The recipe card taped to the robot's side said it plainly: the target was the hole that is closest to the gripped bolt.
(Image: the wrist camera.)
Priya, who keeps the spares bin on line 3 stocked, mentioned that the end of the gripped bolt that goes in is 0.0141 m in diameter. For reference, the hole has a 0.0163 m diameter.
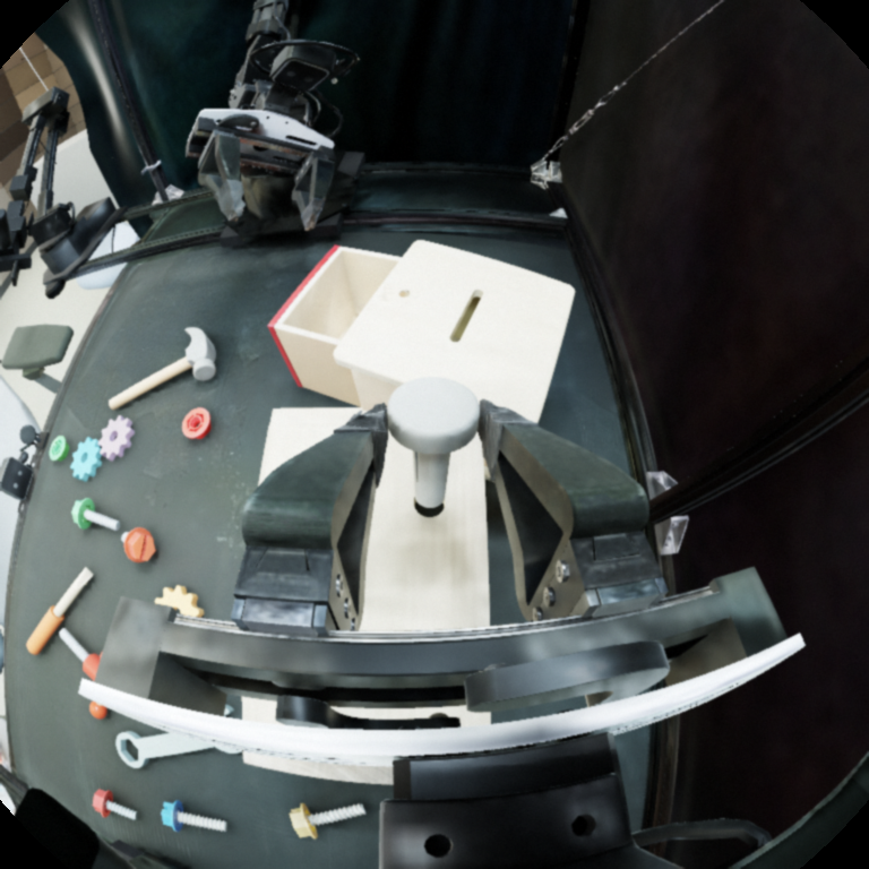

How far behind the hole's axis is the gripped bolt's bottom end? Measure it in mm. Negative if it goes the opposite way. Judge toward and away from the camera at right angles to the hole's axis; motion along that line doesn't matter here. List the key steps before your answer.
Leading end at [429, 496], hole at [429, 502]
Gap along the axis ≈ 23.5 mm
Pushed straight in, it lands at [429, 509]
Its miss has a component of 7.4 px toward the viewer
Scale that way ≈ 1.85 px/mm
Offset = 7.4 / 1.85 = 4.0 mm
Answer: -4.0

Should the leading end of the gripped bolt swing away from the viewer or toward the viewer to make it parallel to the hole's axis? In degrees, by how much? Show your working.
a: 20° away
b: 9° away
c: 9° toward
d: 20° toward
Leading end at [429, 496]
50 mm back along its center line: [433, 413]
If it were straight, that would be at [431, 453]
The difference has a component of 44.0 px away from the viewer
At about 2.52 px/mm, that's 44.0 / 2.52 = 17.5 mm
Its upper end leans asin(17.5 / 50) = 20° that way, so its leading end points toward the viewer
Answer: a
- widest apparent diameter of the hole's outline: 31 px
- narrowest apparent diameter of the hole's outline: 30 px
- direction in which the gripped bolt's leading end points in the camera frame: [-0.04, 0.72, 0.69]
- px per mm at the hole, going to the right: 1.9
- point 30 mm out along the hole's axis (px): [429, 483]
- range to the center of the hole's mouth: 20.5 cm
